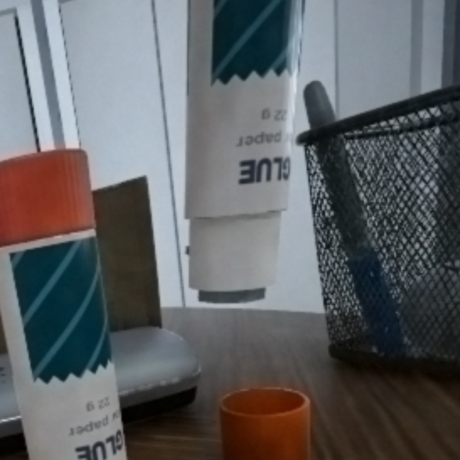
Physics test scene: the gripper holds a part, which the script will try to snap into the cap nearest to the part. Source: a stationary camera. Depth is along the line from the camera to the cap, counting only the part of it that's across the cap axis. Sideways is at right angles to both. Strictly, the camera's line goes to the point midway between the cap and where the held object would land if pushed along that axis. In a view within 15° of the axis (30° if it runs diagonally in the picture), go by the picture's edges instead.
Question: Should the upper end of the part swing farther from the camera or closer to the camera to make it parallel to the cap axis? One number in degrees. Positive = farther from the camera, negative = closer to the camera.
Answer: 1
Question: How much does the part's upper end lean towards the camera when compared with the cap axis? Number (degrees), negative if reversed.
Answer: 1
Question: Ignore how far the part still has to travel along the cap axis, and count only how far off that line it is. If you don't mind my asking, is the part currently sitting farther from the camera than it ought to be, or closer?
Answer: closer
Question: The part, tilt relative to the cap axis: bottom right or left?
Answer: Left
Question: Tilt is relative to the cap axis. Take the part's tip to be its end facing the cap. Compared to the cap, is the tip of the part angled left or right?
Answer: Left.
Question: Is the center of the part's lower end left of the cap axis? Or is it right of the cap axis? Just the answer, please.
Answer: Left
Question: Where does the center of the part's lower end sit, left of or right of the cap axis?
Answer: Left
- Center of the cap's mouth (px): (261, 401)
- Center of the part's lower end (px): (230, 297)
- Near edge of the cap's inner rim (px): (263, 415)
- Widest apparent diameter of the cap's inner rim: 83 px
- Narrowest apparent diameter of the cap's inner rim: 26 px
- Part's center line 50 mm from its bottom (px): (239, 104)
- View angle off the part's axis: 80°
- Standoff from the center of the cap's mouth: 35.6 mm
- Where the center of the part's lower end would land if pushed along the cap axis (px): (236, 410)
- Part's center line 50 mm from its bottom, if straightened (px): (218, 109)
